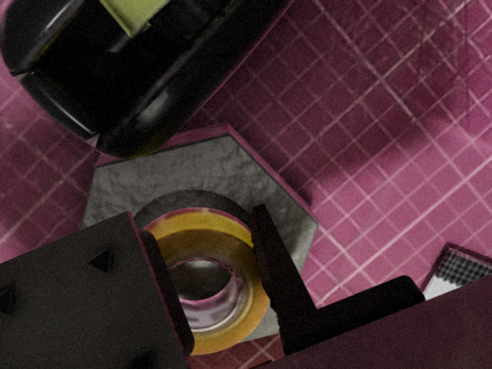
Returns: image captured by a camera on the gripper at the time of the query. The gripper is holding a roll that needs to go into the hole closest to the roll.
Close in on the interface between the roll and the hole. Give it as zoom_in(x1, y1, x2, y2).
zoom_in(70, 99, 340, 369)
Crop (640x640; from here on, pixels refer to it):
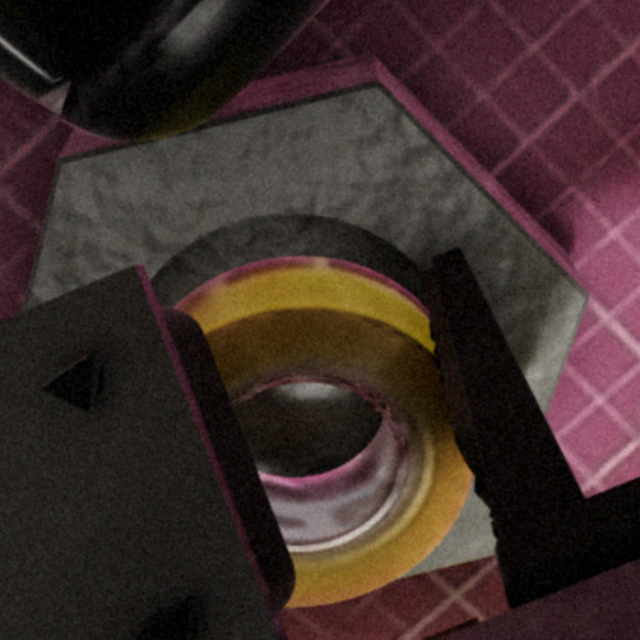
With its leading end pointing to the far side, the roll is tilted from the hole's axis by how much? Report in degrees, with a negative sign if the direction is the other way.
-4
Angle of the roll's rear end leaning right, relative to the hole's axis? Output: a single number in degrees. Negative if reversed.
2
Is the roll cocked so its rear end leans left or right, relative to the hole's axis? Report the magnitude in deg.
2° right
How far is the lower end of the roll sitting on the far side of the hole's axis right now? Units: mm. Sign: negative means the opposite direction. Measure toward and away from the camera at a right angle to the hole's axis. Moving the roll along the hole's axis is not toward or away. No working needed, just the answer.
2.0
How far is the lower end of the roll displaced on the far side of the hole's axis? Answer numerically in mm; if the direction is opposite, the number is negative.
2.0
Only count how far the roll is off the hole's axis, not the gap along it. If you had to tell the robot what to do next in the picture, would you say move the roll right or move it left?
I'd say move it left.
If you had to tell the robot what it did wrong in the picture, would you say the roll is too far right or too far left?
I'd say it's too far right.
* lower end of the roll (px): (297, 401)
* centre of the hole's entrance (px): (290, 371)
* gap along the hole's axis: 5.3 mm
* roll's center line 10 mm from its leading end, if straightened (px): (298, 436)
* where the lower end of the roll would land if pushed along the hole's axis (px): (297, 384)
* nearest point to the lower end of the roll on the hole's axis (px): (290, 388)
